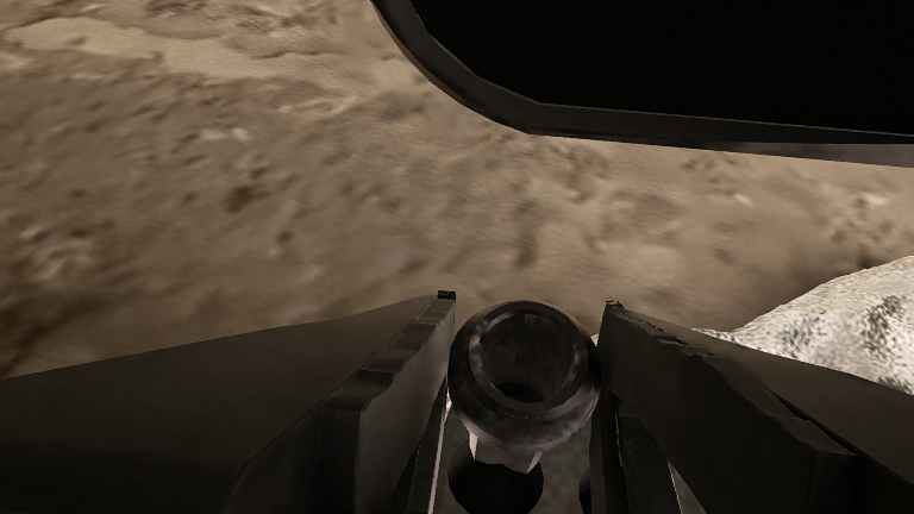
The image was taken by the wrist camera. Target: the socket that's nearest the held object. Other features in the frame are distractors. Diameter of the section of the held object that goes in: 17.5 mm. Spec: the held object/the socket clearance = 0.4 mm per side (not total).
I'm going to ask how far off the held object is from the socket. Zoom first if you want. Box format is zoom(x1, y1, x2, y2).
zoom(360, 134, 740, 514)
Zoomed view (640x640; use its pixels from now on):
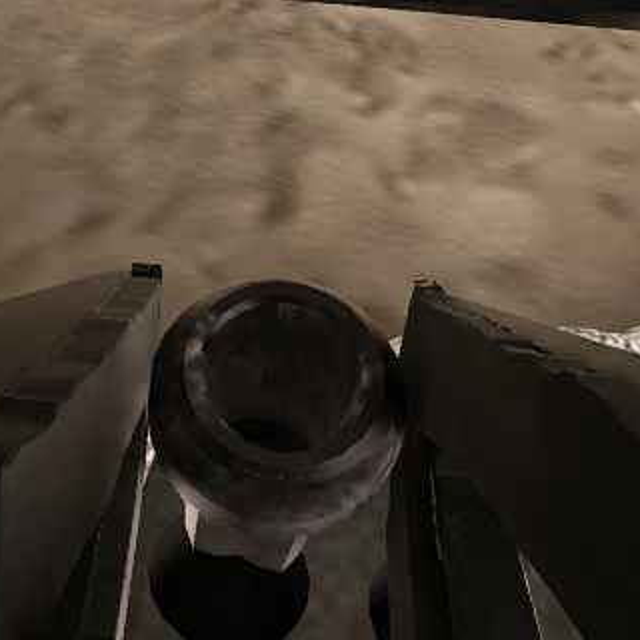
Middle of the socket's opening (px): (228, 576)
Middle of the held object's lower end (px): (253, 487)
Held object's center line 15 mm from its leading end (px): (267, 432)
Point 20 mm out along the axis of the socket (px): (253, 478)
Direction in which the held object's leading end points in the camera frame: [-0.02, 0.53, 0.85]
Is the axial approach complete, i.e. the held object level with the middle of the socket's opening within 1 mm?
No
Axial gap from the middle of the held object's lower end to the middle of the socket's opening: 22.4 mm
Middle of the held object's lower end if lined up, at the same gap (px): (257, 464)
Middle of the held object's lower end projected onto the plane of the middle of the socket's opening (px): (225, 597)
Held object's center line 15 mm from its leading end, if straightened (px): (276, 395)
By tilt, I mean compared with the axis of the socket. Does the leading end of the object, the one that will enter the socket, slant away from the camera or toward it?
away
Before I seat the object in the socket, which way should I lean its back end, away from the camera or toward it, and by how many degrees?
Away from the camera, by 15 degrees.
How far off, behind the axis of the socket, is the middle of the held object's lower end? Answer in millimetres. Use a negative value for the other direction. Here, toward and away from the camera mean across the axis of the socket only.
-2.7
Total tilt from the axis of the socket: 15°
